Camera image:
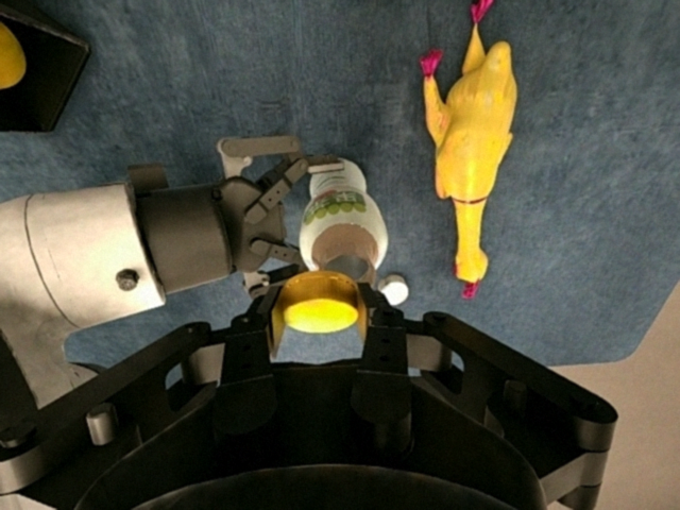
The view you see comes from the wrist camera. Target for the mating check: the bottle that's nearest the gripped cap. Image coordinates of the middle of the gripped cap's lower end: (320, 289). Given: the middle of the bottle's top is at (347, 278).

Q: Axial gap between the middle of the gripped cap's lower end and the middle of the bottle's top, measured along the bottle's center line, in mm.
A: 9.7 mm

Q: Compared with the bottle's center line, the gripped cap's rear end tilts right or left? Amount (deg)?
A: Left, 1°

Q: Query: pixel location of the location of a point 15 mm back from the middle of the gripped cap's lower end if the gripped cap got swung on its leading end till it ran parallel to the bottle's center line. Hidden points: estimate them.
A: (320, 307)

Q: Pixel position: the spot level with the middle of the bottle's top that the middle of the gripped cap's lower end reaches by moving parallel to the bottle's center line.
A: (320, 280)

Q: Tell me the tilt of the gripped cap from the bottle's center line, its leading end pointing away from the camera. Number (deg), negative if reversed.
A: -25

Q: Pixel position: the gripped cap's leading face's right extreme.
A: (356, 288)

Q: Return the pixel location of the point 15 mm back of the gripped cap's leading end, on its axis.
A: (320, 315)

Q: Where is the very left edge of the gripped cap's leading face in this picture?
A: (284, 291)

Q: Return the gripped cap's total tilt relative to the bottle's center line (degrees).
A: 25°
